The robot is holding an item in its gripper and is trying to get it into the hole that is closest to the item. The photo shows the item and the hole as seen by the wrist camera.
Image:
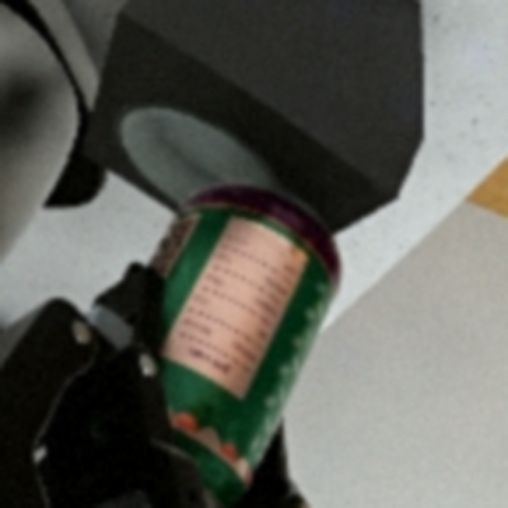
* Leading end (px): [264, 238]
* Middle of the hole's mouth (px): [197, 171]
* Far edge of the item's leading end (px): [237, 274]
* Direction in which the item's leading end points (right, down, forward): [0.42, -0.75, 0.51]
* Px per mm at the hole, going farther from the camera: 1.3
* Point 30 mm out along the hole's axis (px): [152, 241]
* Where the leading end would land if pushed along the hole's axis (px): [277, 214]
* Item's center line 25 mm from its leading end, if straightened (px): [228, 300]
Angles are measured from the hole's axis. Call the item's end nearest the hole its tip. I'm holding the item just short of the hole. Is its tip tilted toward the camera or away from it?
Away from the camera.
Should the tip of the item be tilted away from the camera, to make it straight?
No
